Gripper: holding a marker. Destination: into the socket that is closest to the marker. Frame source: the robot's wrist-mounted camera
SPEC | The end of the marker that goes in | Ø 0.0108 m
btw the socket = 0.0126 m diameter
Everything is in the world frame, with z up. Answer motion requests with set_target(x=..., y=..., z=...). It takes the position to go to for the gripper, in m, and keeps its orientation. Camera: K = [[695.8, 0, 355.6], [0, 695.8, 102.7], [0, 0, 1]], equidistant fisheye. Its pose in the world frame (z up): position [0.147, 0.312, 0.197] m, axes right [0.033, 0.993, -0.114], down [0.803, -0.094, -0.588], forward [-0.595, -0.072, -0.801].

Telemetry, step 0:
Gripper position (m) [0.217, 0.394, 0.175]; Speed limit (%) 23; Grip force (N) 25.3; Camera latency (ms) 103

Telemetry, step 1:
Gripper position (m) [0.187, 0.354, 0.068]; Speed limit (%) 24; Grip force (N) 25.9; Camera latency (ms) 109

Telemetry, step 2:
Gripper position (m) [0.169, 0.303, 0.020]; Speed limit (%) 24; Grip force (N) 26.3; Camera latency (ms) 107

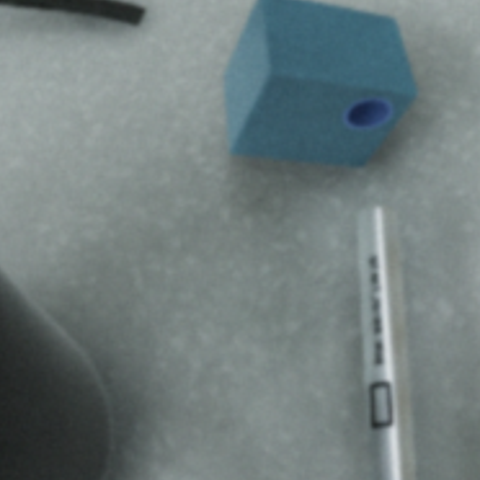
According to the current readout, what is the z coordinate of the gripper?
0.020
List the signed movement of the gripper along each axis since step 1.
[-0.018, -0.051, -0.048]
